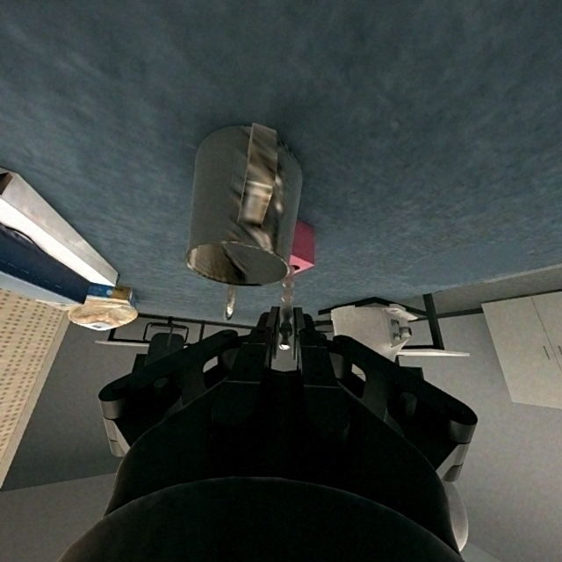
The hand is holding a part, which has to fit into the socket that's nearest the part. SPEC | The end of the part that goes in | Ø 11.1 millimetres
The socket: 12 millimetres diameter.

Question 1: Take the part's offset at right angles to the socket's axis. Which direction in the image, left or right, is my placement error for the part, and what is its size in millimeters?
Left, 4 mm

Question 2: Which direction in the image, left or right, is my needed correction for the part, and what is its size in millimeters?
Right, 4 mm

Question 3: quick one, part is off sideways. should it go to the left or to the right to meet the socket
to the right

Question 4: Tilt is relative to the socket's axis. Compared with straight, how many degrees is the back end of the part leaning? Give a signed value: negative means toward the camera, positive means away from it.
-19°
